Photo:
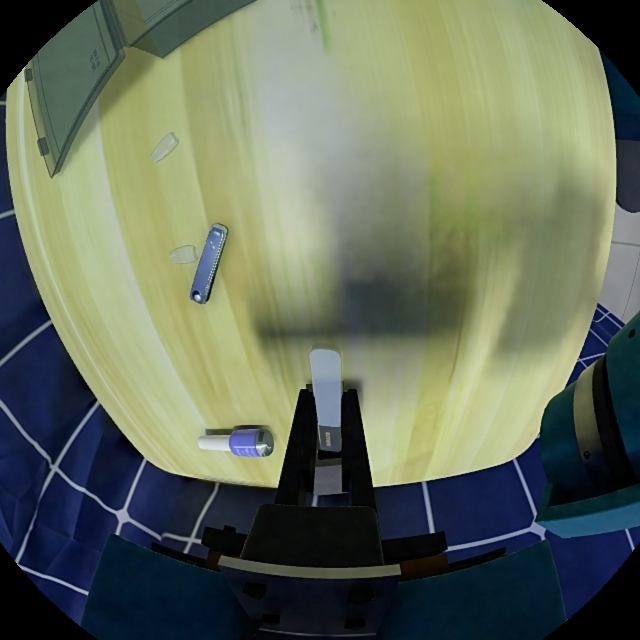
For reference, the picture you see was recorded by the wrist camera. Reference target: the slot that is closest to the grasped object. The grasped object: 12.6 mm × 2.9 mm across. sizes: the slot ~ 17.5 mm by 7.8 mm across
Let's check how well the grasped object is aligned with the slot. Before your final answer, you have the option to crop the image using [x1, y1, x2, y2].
[280, 380, 380, 480]
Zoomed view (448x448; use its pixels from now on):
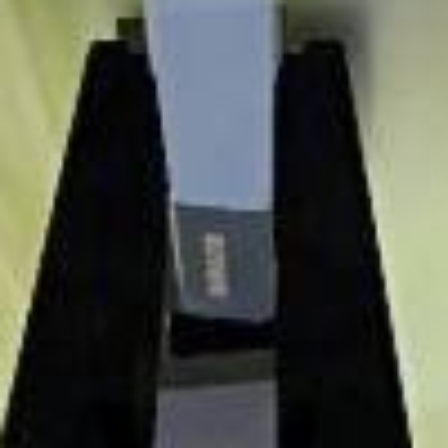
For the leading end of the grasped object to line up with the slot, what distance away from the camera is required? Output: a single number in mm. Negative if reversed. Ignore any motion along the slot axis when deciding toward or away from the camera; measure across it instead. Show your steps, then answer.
Leading end at [228, 309], slot at [231, 329]
Gap along the axis ≈ 5.1 mm
Pushed straight in, it lands at [230, 328]
Its miss has a component of 1.2 px away from the camera
Scale that way ≈ 5.77 px/mm
Offset = 1.2 / 5.77 = 0.2 mm
Answer: -0.2
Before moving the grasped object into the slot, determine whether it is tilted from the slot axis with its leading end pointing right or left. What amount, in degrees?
left, 1°
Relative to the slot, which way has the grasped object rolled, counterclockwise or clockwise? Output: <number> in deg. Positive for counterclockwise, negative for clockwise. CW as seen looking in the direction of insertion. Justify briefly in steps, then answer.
Across its leading end, its midline runs from [183, 305] to [272, 314]
Matched to the slot, that would run from [183, 313] to [272, 305]
So it's rolled about 12° clockwise
Answer: -12
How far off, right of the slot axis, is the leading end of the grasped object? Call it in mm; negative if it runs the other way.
-0.2
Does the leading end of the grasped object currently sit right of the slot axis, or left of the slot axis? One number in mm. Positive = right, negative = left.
-0.2
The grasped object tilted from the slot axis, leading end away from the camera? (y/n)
yes
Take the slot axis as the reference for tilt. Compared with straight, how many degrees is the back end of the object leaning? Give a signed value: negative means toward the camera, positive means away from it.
-8°
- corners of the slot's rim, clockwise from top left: [168, 312], [290, 301], [296, 345], [170, 357]
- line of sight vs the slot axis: 32°
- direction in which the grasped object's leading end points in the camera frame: [0.05, 0.79, 0.61]
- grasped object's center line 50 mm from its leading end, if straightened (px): [203, 64]
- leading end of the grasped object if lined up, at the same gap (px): [229, 311]
